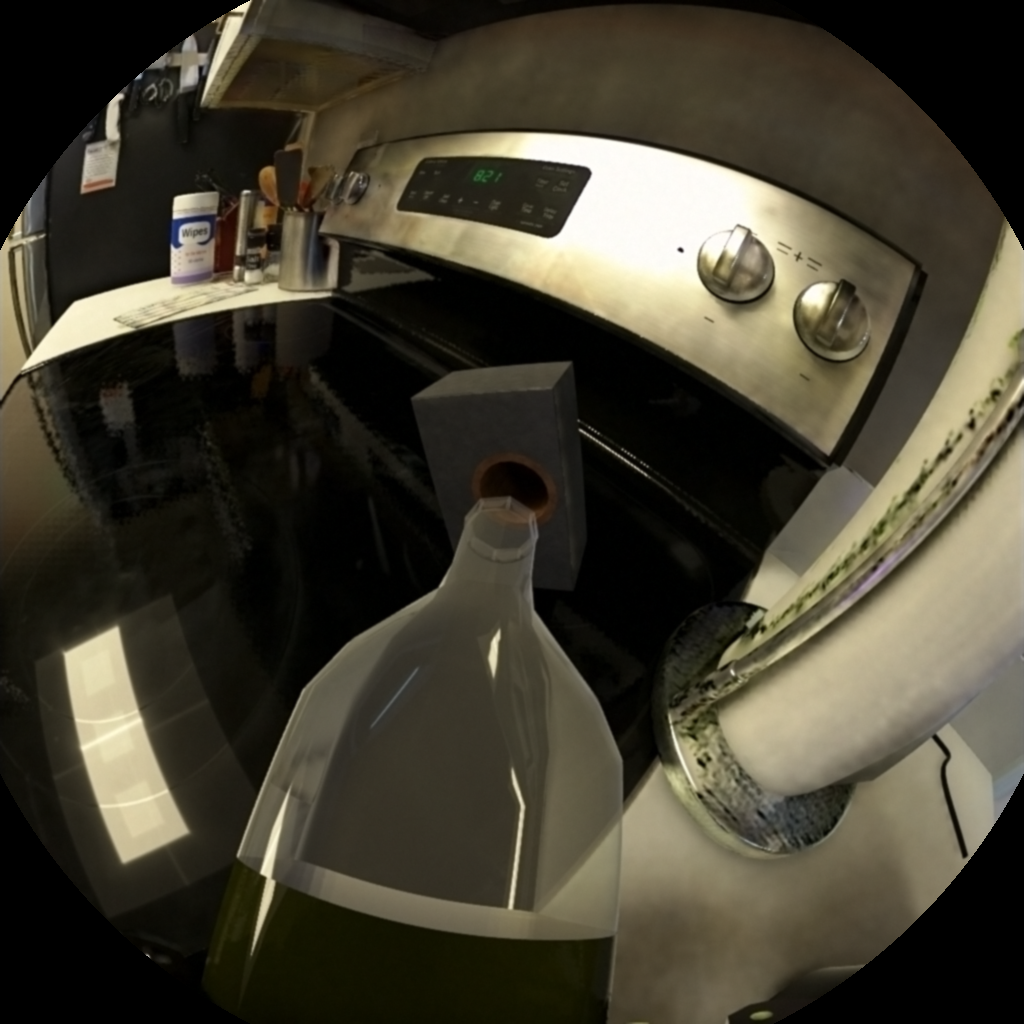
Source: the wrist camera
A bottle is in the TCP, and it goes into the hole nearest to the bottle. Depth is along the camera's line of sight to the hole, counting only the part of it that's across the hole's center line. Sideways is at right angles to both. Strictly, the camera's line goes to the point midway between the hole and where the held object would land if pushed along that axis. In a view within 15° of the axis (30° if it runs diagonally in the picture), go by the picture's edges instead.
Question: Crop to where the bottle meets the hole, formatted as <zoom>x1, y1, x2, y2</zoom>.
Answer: <zoom>210, 300, 720, 810</zoom>
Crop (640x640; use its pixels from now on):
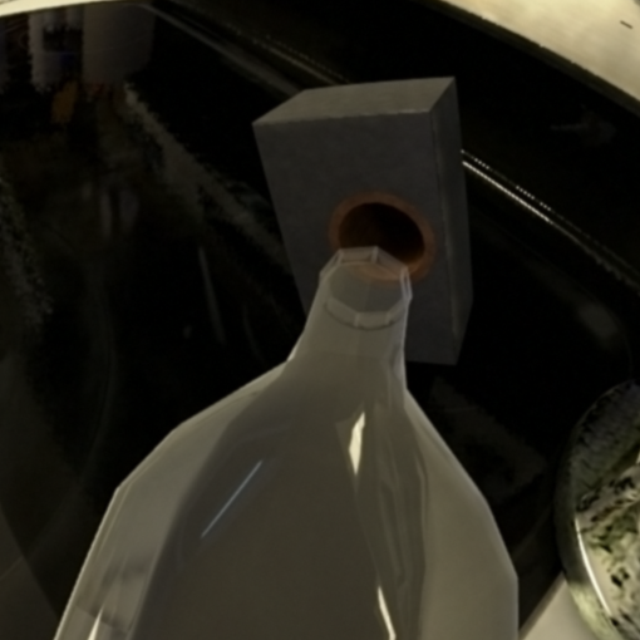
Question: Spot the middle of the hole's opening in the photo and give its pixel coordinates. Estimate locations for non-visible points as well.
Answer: (380, 242)
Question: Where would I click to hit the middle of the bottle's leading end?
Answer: (366, 283)
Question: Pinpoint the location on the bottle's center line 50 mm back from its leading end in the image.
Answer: (332, 438)
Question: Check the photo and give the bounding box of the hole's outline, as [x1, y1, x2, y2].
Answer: [338, 202, 425, 279]
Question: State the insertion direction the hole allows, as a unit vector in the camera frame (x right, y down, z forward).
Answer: [0.30, -0.55, 0.78]
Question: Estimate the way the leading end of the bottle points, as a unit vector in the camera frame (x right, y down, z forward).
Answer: [0.12, -0.60, 0.79]
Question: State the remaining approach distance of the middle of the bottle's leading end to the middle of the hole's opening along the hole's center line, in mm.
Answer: 33.6 mm
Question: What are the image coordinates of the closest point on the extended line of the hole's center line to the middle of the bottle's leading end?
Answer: (345, 303)
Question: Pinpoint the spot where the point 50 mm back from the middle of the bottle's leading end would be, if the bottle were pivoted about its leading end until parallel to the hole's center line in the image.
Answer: (288, 424)
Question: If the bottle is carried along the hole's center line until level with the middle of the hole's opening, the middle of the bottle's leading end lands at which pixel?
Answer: (399, 223)
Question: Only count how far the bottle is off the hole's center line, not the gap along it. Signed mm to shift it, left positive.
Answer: 2.2 mm
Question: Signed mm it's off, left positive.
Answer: -2.2 mm
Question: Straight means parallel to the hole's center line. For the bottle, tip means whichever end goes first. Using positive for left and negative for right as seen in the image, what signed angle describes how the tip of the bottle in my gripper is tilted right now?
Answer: 10°
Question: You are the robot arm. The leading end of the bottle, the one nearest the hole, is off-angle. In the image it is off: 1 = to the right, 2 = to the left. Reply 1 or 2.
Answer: 2
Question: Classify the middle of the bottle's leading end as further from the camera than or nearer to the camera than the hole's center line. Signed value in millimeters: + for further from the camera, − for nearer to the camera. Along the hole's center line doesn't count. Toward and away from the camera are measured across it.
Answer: -10.5
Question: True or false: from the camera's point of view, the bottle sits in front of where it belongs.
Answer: True
